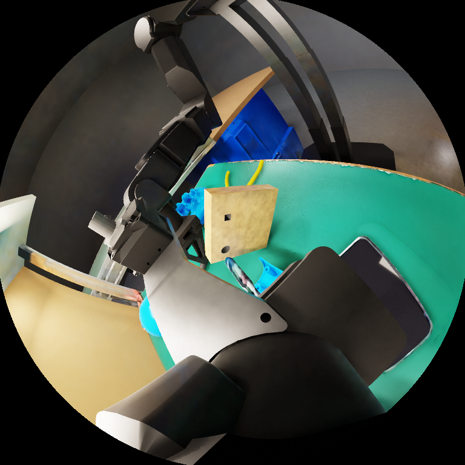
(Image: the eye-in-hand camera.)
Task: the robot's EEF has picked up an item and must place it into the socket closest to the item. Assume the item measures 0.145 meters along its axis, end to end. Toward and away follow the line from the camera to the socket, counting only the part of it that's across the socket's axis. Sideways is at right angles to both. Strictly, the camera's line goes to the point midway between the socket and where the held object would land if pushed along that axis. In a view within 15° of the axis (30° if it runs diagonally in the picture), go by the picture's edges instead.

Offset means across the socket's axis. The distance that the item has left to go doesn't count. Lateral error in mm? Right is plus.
-5.9 mm

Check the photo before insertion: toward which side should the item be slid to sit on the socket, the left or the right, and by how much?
The right, 5.9 mm

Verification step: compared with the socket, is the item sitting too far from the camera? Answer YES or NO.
YES

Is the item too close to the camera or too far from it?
Too far
